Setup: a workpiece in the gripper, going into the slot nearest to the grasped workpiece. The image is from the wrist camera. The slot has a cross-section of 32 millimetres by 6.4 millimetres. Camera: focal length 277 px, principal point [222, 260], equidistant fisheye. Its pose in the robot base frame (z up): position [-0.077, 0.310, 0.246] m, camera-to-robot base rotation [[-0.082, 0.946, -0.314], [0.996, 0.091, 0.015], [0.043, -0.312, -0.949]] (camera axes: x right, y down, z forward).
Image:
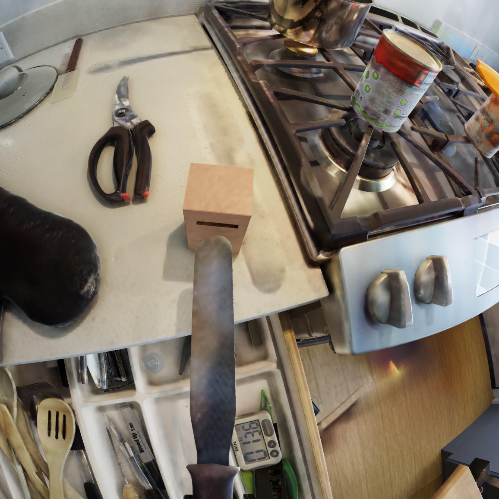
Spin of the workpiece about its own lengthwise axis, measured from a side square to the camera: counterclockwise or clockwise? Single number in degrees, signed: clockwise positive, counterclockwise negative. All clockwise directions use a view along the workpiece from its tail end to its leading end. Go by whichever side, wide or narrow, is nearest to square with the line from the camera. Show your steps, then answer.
Across its leading end, its midline runs from [202, 237] to [223, 234]
Square to the camera, that would run from [202, 235] to [223, 235]
So it's rolled about 13° counterclockwise
=> -13
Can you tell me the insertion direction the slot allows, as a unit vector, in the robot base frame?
[-1.00, 0.00, 0.00]
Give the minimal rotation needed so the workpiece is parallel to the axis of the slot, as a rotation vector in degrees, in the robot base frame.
[0, 7, -5]
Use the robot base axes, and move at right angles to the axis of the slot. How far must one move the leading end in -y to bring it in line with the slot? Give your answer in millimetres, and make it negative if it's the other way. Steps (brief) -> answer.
Move right ≈ 2.1 mm, along [0.00, 1.00, -0.02]
Move away from the camera ≈ 2.5 mm, along [0.00, -0.02, -1.00]
y: 2.1 × 1.0 + 2.5 × -0.02 = 2.1 mm
=> -2.1
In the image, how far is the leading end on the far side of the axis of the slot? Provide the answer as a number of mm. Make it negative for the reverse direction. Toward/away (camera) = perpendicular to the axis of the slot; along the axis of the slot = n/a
-2.5
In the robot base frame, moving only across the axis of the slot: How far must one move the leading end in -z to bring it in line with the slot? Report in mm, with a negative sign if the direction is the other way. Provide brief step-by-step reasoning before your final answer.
Move right ≈ 2.1 mm, along [0.00, 1.00, -0.02]
Move away from the camera ≈ 2.5 mm, along [0.00, -0.02, -1.00]
z: 2.1 × -0.02 + 2.5 × -1.0 = -2.5 mm
=> +2.5
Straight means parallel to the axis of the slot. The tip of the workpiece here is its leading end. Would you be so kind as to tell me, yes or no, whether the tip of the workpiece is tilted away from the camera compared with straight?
Yes
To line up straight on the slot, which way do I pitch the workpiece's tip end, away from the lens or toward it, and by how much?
Toward the lens, 8°
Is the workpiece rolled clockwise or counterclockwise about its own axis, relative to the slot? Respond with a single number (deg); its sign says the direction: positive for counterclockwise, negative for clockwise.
+15
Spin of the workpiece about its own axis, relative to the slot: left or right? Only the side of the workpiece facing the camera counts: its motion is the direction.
Left
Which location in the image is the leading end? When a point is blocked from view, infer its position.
[213, 235]
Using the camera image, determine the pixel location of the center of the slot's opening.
[217, 224]
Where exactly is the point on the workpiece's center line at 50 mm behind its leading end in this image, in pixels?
[213, 302]
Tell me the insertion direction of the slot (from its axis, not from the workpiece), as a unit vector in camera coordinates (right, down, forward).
[0.08, -0.95, 0.31]
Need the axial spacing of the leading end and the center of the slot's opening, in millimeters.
10.5 mm
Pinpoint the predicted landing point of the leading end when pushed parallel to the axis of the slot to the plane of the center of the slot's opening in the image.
[214, 222]
